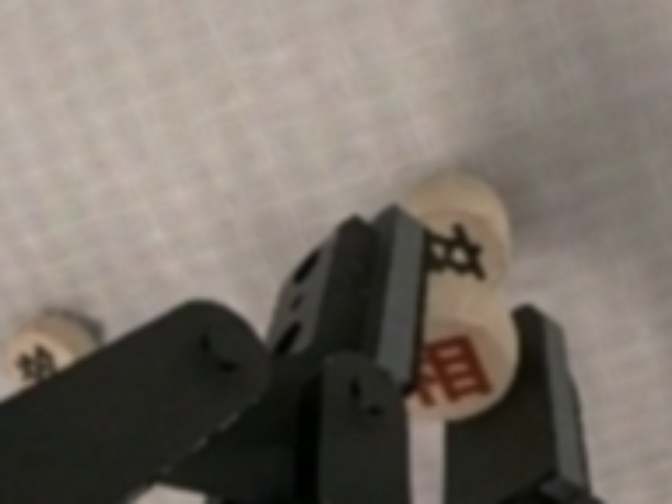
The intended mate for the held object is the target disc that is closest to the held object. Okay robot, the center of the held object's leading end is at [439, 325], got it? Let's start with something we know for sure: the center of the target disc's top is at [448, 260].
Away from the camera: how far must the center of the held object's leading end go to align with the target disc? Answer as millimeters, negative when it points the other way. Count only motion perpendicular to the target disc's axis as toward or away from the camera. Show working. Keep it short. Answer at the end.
Leading end at [439, 325], target disc at [448, 260]
Gap along the axis ≈ 31.6 mm
Pushed straight on, it lands at [447, 240]
Its miss has a component of 20.0 px towards the camera
Scale that way ≈ 4.6 px/mm
Offset = 20.0 / 4.6 = 4.3 mm
=> 4.3
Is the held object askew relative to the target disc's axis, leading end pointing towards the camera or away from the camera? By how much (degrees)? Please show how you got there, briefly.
If it were straight, the held object would be seen about 32° from end-on
It's seen about 42° from end-on
Its tail end leans 42 - 32 = 10° away from the camera, so its leading end points towards the camera
=> towards, 10°
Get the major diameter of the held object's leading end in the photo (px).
146 px
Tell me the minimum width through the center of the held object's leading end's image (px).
109 px
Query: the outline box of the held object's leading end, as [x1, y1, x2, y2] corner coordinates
[367, 268, 513, 377]
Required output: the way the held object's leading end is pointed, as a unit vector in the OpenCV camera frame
[0.05, -0.49, 0.87]
